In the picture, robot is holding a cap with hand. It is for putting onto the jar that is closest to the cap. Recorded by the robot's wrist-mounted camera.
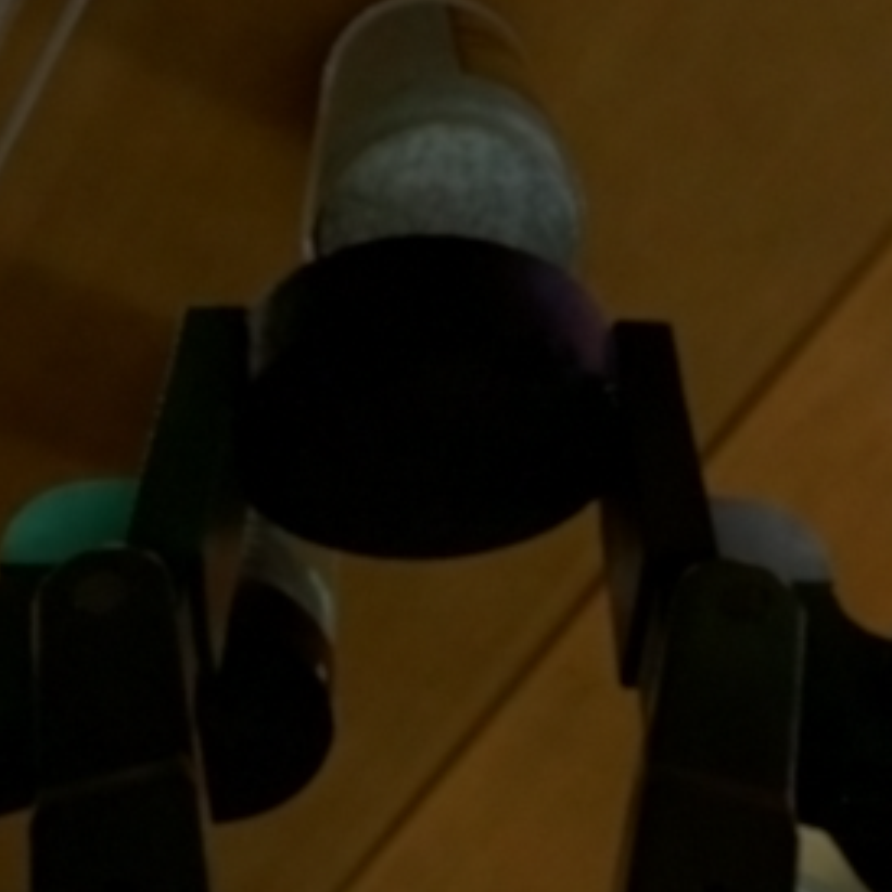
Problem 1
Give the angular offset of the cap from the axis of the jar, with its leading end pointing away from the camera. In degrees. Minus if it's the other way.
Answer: -23
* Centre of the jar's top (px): (446, 247)
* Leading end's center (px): (424, 368)
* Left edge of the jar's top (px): (318, 258)
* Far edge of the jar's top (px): (456, 361)
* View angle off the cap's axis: 50°
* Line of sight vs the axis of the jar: 22°
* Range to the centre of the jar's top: 18.2 cm
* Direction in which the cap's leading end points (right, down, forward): [-0.06, -0.76, 0.65]
